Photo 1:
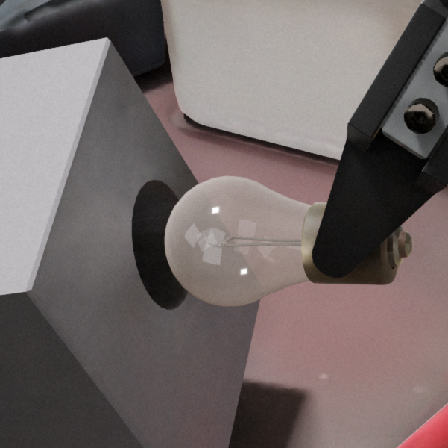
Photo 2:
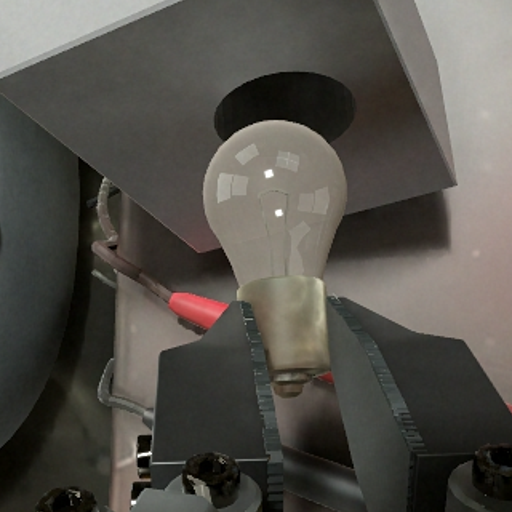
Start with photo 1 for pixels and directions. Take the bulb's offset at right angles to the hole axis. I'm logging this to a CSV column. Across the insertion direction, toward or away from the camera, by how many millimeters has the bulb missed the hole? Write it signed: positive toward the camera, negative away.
3
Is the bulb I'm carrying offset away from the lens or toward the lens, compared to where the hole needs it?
It's offset toward the lens.
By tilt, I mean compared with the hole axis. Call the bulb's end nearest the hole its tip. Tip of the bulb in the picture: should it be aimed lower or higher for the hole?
lower
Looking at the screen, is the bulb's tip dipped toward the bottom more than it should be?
No
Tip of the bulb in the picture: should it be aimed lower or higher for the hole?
lower
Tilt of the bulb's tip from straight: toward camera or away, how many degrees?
Toward, 4°
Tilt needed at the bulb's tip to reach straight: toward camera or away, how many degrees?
Away, 4°
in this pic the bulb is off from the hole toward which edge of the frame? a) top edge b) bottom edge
a
